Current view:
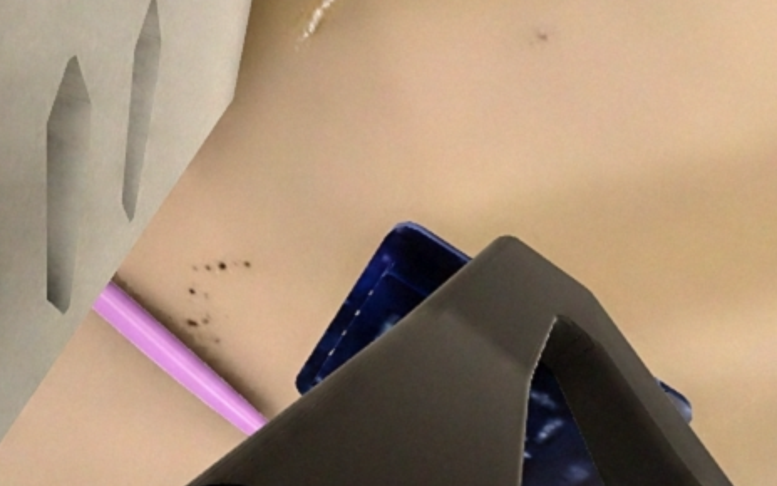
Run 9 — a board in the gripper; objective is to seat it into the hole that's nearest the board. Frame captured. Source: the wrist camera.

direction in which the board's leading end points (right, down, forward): [-0.84, -0.53, -0.13]
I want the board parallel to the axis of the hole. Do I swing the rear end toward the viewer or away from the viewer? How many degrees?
away, 4°
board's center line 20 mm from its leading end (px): (468, 390)
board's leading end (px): (338, 310)
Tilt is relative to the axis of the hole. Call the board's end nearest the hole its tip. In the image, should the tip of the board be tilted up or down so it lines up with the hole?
down
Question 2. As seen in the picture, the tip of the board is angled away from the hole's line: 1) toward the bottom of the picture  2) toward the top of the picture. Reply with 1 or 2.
2
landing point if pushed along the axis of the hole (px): (61, 224)
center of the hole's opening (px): (68, 202)
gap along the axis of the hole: 34.1 mm
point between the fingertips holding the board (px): (451, 355)
